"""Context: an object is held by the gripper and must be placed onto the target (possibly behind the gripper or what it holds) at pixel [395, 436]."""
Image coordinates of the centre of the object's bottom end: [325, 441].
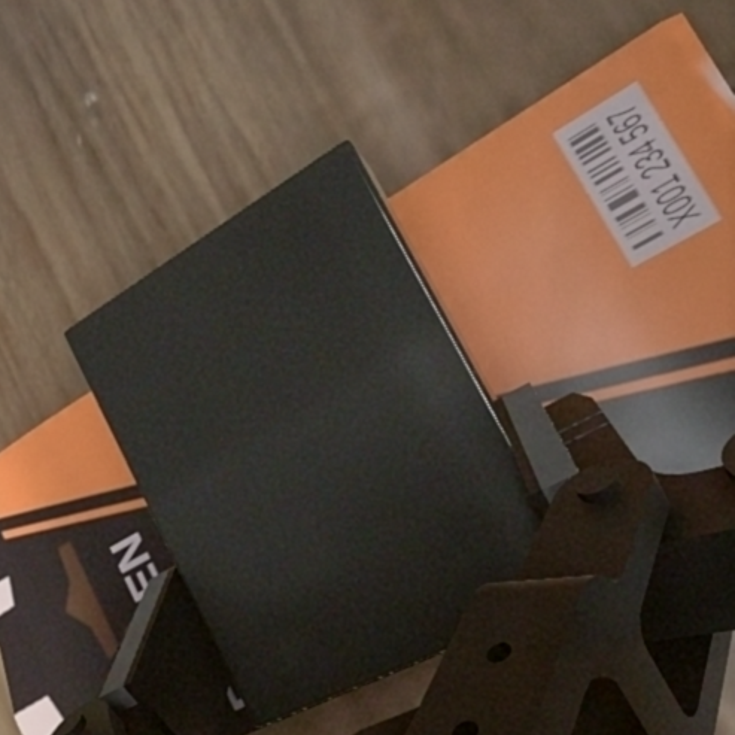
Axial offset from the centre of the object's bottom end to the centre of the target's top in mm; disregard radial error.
Hard to tell when looking along the axis: roughly 0 to 18 mm. A look from the side would help.
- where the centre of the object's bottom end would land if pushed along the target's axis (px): [340, 439]
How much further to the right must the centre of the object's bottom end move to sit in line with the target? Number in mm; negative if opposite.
+12
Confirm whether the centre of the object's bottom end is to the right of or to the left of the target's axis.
left
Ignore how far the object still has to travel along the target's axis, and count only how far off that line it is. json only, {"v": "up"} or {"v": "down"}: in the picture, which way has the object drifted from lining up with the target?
{"v": "down"}
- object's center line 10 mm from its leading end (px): [312, 444]
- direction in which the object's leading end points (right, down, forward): [0.34, -0.06, 0.94]
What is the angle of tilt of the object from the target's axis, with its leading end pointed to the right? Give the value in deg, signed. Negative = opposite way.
-1
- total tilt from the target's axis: 1°
